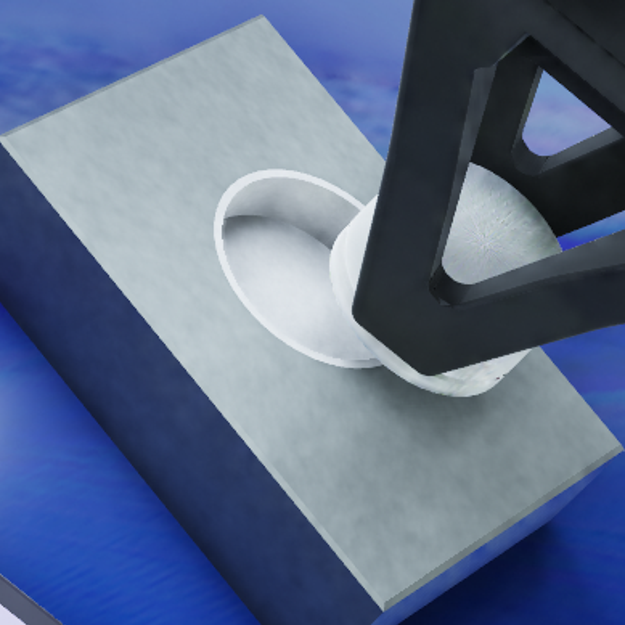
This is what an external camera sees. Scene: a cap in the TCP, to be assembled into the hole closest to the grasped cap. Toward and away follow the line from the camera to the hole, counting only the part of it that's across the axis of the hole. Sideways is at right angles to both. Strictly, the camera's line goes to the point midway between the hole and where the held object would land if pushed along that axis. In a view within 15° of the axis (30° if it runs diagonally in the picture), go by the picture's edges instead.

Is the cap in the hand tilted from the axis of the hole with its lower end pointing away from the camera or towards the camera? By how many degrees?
1° towards
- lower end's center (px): (421, 305)
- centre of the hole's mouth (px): (318, 267)
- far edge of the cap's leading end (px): (465, 255)
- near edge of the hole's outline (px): (267, 321)
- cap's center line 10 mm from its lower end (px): (460, 265)
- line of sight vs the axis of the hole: 49°
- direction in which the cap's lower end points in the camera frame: [-0.54, 0.55, 0.64]
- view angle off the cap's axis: 51°
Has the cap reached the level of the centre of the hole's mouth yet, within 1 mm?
no
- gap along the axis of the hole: 4.9 mm
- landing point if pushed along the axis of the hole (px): (403, 324)
